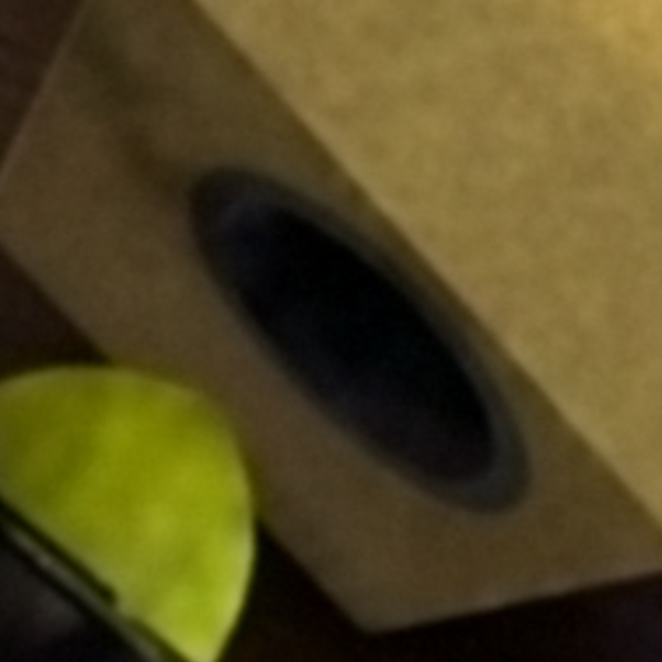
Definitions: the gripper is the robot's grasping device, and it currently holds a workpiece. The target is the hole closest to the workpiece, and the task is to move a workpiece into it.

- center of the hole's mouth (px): (354, 348)
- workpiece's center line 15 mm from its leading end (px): (130, 488)
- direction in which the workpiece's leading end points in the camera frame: [0.66, -0.71, 0.26]
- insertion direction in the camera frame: [0.66, -0.69, 0.28]
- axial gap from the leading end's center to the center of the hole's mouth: 20.8 mm
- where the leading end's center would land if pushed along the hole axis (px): (325, 299)
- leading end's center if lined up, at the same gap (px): (245, 454)

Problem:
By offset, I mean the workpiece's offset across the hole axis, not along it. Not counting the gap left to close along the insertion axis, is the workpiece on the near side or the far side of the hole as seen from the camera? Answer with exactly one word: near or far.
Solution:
near

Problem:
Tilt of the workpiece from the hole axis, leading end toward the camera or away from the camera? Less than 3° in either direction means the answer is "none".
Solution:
none

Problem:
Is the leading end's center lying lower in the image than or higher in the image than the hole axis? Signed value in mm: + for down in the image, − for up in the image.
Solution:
-7.1

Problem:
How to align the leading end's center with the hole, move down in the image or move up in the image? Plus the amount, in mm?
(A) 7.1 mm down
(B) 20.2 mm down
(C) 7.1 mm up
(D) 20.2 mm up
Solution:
A
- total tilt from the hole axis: 1°
